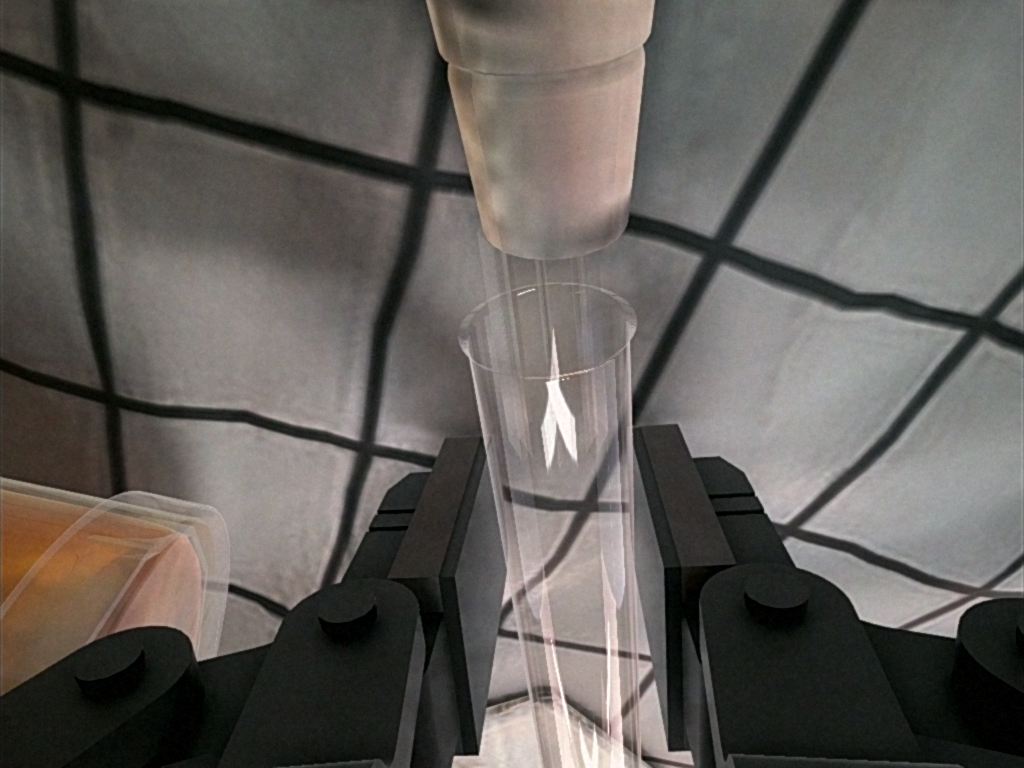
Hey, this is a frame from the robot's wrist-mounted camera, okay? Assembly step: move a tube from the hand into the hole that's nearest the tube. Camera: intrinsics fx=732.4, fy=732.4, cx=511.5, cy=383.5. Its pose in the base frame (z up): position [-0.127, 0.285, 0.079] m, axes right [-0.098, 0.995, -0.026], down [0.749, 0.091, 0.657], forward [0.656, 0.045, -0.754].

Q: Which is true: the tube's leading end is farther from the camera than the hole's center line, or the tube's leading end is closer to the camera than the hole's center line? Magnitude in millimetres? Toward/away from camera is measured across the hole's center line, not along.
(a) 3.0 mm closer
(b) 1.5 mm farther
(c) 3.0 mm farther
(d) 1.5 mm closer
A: c
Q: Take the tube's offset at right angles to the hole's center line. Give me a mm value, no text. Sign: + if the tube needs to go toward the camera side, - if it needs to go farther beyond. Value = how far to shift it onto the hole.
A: 3.0
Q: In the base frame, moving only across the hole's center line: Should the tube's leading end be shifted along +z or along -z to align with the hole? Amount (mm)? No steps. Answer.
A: 3.0 mm +z
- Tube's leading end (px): [536, 224]
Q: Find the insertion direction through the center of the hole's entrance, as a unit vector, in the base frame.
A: [-0.98, -0.19, -0.02]
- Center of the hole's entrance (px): [555, 224]
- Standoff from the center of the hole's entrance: 1.4 mm
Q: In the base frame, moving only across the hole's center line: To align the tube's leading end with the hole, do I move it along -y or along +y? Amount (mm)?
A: 2.0 mm +y
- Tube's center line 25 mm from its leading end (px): [555, 409]
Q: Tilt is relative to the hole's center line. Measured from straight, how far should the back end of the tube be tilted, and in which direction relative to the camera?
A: 5°, away from the camera
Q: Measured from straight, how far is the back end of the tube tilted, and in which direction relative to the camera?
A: 5°, toward the camera
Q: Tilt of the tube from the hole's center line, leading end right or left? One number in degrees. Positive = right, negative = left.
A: -1
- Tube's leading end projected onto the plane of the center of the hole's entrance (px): [535, 212]
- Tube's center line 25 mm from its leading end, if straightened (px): [550, 399]
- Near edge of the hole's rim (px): [558, 257]
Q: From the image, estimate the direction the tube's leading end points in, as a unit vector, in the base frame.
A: [-0.97, -0.21, -0.10]
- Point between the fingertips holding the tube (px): [565, 514]
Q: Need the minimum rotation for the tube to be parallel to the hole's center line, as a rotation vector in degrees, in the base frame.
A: [-1, 5, -1]
